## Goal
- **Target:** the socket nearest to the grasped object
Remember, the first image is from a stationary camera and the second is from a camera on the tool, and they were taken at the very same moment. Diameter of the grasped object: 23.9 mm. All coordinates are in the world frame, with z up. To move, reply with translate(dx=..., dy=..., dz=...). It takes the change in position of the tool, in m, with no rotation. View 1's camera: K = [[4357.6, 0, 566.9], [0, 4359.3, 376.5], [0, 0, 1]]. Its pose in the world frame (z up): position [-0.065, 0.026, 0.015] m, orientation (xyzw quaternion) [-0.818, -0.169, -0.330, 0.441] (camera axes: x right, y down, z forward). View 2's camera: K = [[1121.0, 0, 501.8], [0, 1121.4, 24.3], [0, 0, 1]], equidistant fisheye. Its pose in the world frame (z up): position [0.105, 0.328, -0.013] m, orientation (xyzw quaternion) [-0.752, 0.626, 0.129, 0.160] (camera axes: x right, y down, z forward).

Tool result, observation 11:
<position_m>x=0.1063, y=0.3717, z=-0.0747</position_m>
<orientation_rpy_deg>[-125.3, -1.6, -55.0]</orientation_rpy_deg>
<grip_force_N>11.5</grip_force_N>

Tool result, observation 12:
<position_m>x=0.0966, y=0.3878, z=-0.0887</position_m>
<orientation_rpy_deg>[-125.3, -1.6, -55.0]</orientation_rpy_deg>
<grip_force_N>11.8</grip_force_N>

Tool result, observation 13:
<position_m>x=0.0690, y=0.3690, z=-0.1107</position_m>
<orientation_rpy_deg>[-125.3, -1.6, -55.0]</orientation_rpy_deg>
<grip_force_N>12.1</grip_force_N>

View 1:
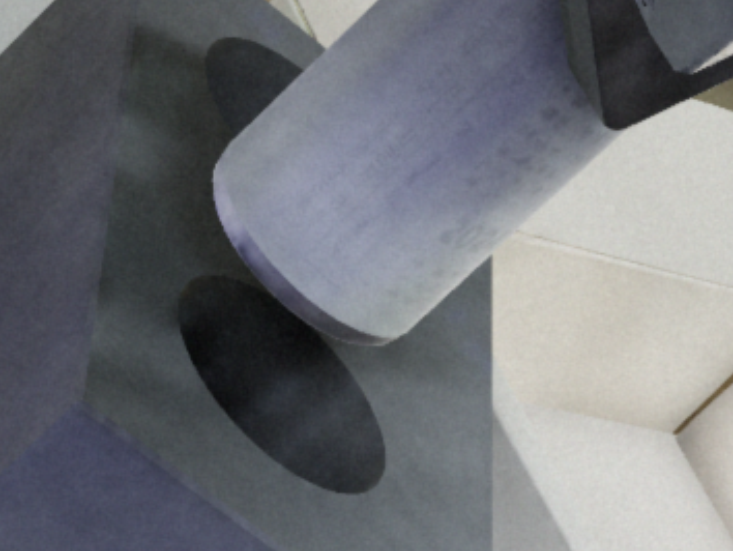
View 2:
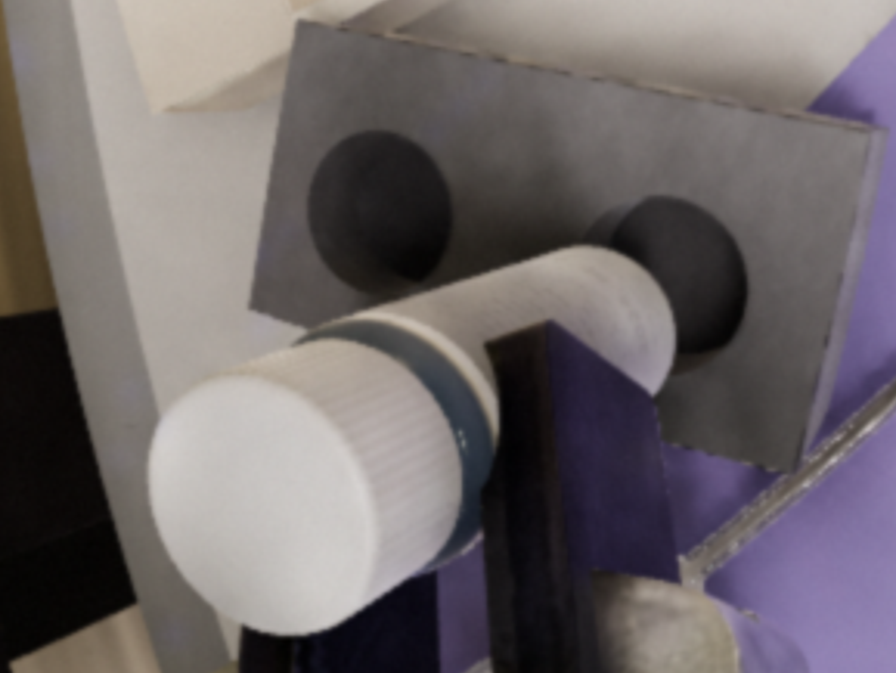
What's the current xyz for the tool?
x=0.0690, y=0.3690, z=-0.1107
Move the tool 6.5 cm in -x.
translate(dx=-0.0650, dy=0.0000, dz=0.0000)
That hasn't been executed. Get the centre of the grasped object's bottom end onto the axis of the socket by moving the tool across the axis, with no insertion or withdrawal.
translate(dx=0.0062, dy=-0.0051, dz=0.0000)
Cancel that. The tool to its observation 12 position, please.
translate(dx=0.0276, dy=0.0188, dz=0.0220)
